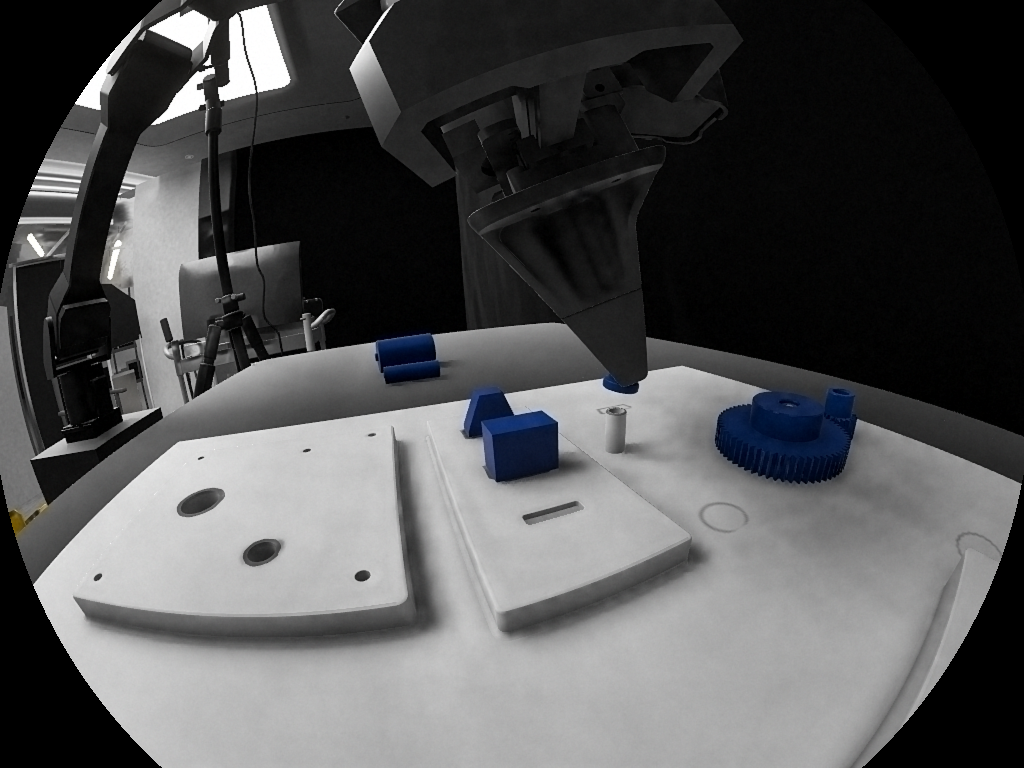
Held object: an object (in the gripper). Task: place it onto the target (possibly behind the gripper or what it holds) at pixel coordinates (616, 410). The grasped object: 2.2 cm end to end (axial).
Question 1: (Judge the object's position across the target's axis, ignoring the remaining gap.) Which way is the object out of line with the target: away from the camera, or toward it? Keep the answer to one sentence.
It is out of line away from the camera.
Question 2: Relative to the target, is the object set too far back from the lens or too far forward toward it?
Too far back from the lens, 2.0 mm.
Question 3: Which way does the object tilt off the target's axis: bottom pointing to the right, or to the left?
left
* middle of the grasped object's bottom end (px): (620, 388)
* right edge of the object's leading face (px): (637, 392)
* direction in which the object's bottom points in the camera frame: [-0.12, 0.95, 0.28]
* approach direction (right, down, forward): [0.06, 0.96, 0.26]
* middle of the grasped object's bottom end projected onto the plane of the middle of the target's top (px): (619, 409)
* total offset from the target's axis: 2.3 mm
